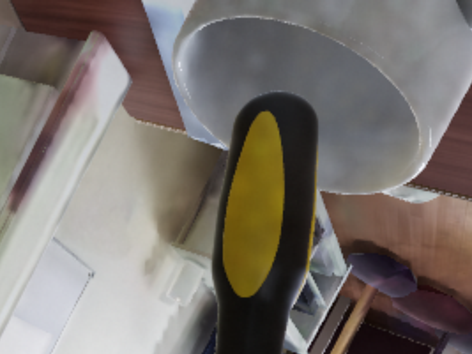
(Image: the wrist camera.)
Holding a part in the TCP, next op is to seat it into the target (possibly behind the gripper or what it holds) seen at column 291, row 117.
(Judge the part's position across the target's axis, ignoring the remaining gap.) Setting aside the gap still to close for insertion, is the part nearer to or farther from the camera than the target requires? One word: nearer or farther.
nearer
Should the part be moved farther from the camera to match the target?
Yes
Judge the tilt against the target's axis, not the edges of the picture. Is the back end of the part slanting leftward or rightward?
It slants rightward.
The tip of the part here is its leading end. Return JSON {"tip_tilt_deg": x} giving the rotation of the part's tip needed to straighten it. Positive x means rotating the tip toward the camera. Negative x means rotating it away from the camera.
{"tip_tilt_deg": 5.4}
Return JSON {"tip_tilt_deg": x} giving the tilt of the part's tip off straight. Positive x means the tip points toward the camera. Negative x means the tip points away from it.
{"tip_tilt_deg": -5.4}
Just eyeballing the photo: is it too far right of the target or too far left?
It's too far left.
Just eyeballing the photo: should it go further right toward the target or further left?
It should go further right.
